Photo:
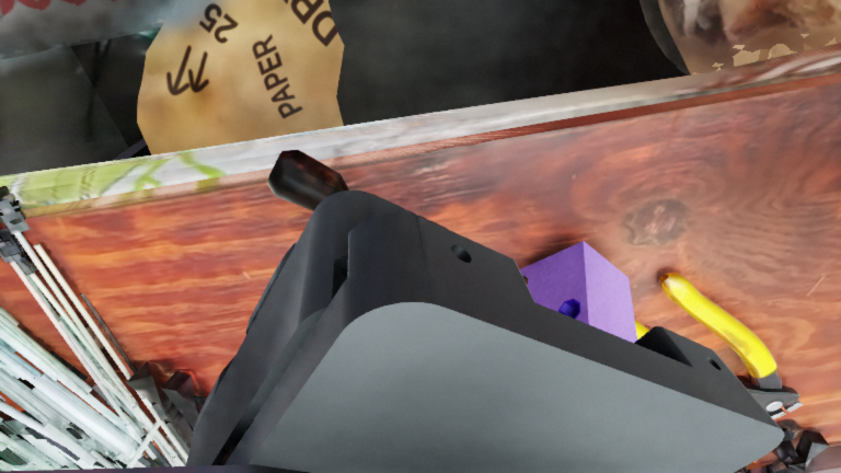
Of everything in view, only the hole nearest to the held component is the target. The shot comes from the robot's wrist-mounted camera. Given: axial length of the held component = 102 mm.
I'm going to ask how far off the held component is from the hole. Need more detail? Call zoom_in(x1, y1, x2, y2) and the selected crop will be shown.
zoom_in(500, 250, 610, 360)
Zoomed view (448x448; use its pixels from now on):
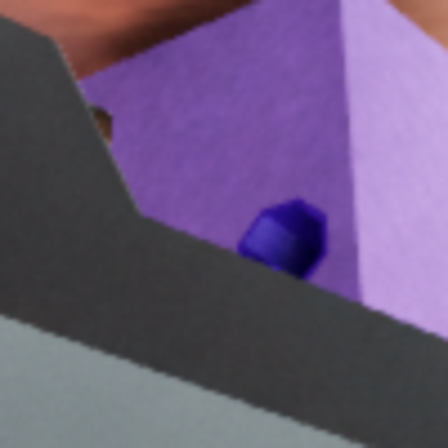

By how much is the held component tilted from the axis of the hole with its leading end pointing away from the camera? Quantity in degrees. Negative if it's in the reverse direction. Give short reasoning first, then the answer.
Leading end at (87, 142)
10 mm back along its center line: (5, 103)
If it were straight, that would be at (17, 94)
The difference has a component of 5.1 px further from the camera
At about 6.12 px/mm, that's 5.1 / 6.12 = 0.8 mm
Its back end leans asin(0.8 / 10) = 5° that way, so its leading end points nearer to the camera
So: -5

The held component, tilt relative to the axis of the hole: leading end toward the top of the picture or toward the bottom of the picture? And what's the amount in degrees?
8° up
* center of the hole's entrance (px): (282, 248)
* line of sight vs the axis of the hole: 45°
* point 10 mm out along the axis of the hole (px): (220, 205)
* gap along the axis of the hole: 28.4 mm
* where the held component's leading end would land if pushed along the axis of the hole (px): (270, 266)
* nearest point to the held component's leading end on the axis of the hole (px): (100, 122)
